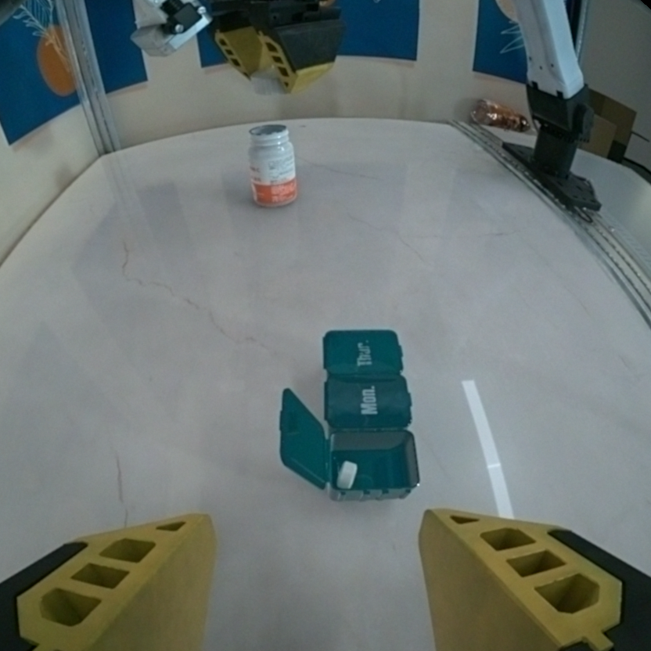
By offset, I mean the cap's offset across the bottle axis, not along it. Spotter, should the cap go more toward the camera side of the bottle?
No

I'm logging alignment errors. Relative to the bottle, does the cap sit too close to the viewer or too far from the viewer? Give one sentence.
It sits too close to the viewer.

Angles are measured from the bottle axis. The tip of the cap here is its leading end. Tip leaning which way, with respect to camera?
Away from the camera.

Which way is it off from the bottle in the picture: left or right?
Right

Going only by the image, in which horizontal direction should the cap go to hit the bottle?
Leftward
